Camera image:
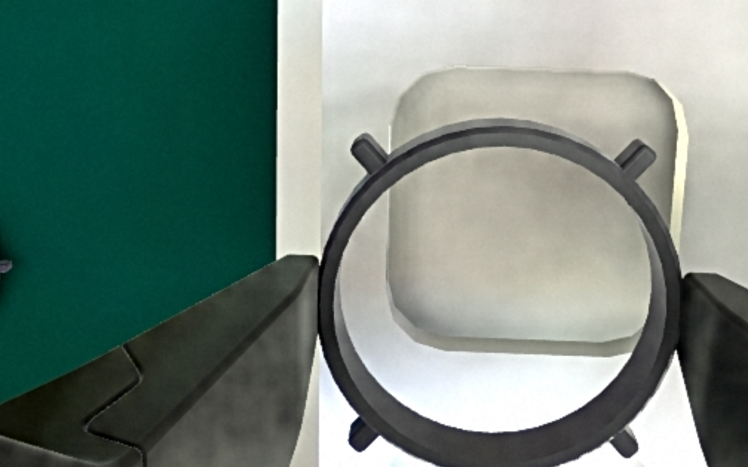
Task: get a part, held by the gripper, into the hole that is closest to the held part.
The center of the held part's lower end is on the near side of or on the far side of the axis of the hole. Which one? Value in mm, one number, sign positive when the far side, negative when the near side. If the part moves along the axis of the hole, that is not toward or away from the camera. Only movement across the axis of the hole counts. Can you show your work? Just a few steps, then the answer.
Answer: Leading end at [495, 287], hole at [533, 214]
Gap along the axis ≈ 37.5 mm
Pushed straight in, it lands at [480, 207]
Its miss has a component of 21.5 px to the near side
Scale that way ≈ 5.47 px/mm
Offset = 21.5 / 5.47 = 3.9 mm
Final answer: -3.9

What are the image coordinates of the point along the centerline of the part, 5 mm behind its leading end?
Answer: [498, 301]

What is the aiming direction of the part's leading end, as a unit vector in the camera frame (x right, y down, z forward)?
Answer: [0.00, -0.14, 0.99]

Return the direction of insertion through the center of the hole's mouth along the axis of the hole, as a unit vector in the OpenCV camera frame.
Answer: [0.01, -0.15, 0.99]

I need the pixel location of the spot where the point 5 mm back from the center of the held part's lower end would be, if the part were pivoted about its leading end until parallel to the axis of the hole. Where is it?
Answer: [498, 301]
